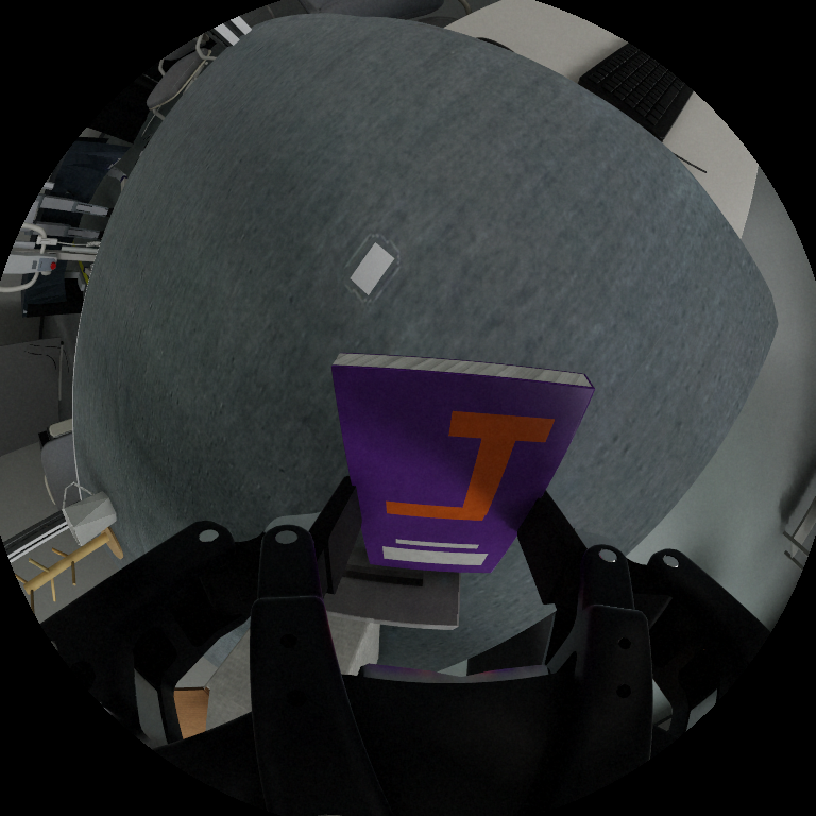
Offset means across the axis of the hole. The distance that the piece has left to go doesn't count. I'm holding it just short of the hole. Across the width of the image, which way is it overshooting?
To the right.
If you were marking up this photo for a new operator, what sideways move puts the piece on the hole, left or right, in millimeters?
Left, 35.1 mm
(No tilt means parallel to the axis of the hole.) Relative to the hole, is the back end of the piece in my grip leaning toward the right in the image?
Yes
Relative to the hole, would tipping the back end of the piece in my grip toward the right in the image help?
No
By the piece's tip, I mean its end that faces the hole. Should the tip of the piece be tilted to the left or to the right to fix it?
The tip should be tilted to the right.
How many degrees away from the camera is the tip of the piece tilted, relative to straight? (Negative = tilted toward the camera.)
-4.6°
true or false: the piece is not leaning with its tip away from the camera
true
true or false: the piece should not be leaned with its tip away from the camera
false
